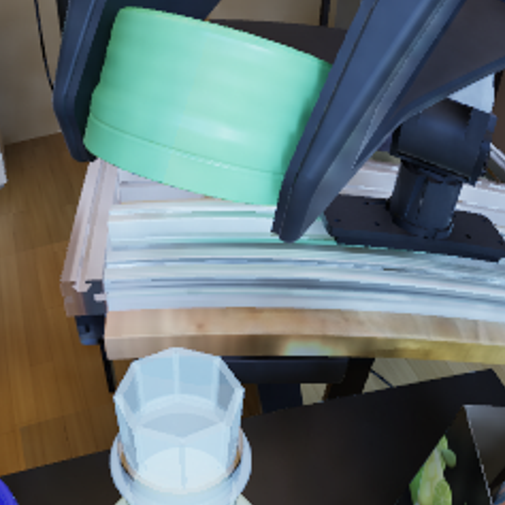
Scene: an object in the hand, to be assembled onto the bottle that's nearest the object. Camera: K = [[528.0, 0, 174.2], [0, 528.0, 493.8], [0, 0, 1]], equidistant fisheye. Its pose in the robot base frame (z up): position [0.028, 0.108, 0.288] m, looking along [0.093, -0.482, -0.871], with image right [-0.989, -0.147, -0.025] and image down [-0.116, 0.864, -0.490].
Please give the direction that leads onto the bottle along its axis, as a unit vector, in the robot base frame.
[0.00, 0.00, -1.00]

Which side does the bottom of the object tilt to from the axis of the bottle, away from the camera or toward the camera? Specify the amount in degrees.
toward, 10°

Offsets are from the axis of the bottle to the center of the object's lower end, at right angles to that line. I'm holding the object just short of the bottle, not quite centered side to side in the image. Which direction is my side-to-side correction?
Leftward.

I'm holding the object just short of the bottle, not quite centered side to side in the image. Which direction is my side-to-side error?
Rightward.

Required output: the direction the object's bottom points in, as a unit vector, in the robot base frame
[0.25, 0.21, -0.95]

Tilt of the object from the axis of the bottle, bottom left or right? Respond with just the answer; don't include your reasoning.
left

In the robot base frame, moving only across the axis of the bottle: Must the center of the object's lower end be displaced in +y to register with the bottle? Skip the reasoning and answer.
yes

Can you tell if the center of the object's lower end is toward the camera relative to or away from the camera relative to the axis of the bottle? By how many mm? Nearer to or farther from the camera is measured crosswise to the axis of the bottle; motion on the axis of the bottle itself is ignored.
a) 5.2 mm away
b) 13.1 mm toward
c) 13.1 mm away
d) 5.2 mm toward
a

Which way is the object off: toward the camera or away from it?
Away from the camera, 5.2 mm.

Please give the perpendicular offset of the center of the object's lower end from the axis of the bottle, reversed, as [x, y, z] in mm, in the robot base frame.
[1.5, 5.5, 0.0]

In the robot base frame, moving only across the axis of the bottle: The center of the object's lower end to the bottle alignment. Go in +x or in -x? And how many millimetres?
+x, 1.5 mm
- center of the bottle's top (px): (178, 392)
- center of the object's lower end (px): (192, 161)
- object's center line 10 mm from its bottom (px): (217, 84)
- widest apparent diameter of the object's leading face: 220 px
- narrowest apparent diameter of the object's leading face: 51 px
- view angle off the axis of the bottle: 40°
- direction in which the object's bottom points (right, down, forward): [-0.26, 0.61, 0.75]
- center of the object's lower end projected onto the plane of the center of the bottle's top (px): (192, 368)
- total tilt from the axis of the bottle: 19°
